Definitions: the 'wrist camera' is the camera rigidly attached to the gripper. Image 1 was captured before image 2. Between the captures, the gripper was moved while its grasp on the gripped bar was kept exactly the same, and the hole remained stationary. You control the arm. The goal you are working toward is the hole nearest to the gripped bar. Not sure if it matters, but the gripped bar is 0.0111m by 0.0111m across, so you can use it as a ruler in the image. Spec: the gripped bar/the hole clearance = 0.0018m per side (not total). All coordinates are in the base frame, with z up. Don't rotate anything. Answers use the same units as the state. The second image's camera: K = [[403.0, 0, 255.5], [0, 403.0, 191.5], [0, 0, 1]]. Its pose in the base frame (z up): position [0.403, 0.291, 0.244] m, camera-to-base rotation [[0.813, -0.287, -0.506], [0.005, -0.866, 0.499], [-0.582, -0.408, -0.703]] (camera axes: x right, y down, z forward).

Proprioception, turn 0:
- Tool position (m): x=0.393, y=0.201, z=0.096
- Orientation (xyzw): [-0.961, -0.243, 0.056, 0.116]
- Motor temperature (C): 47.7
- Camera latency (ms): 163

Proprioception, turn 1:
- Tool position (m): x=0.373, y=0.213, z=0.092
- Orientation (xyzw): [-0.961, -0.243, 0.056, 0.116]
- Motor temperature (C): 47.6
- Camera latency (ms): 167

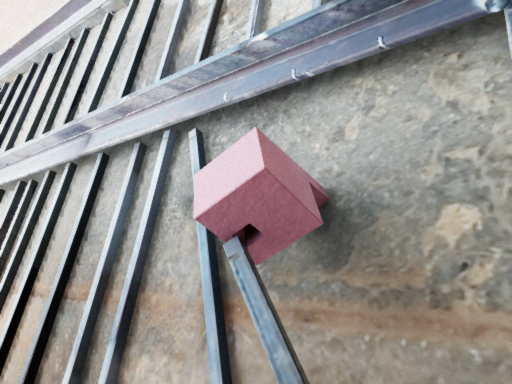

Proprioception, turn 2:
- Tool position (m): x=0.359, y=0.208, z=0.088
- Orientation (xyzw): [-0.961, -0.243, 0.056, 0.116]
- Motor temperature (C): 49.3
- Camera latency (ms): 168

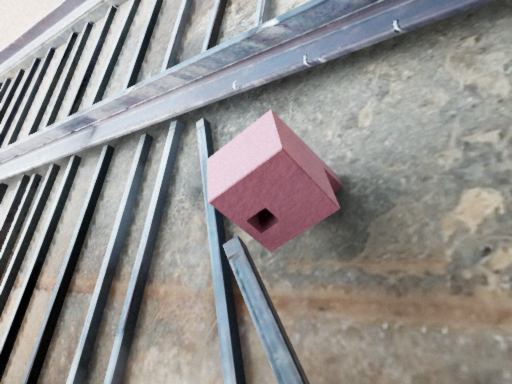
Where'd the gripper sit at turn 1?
x=0.373, y=0.213, z=0.092
